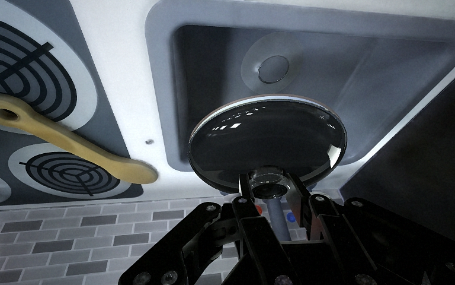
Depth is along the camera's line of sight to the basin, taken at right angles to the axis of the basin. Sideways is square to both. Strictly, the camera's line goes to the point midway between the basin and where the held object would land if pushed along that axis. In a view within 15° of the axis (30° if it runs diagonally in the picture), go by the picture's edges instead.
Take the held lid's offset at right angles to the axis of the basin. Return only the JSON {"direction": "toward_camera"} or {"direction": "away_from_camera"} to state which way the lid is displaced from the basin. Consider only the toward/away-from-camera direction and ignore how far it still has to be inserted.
{"direction": "toward_camera"}

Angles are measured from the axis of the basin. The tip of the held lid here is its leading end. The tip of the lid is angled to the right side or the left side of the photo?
It is angled to the right side.

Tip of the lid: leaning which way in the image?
Right

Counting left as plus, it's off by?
37.0 mm

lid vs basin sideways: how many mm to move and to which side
37.0 mm, right
